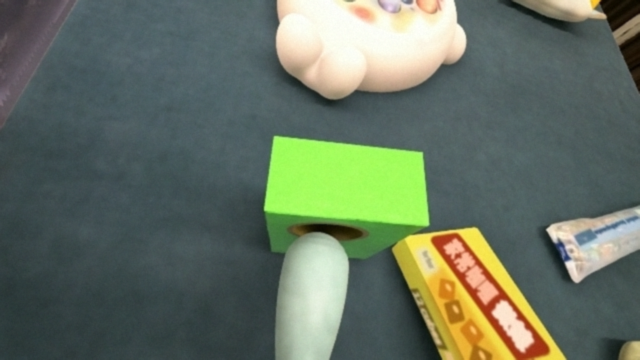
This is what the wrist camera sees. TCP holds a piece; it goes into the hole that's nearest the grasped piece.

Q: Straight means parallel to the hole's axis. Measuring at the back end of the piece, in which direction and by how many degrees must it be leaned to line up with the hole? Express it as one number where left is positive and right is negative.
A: -5.5°

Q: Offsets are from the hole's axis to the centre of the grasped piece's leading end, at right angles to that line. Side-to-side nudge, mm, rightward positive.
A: 3.5 mm

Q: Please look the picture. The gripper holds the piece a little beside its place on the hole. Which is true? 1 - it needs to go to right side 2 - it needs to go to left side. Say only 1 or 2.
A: 1

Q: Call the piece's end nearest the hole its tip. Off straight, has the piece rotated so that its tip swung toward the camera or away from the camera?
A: Away from the camera

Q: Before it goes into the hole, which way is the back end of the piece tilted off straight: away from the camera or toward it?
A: The back end is tilted 8.0° toward the camera.

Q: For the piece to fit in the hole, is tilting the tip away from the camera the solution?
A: No
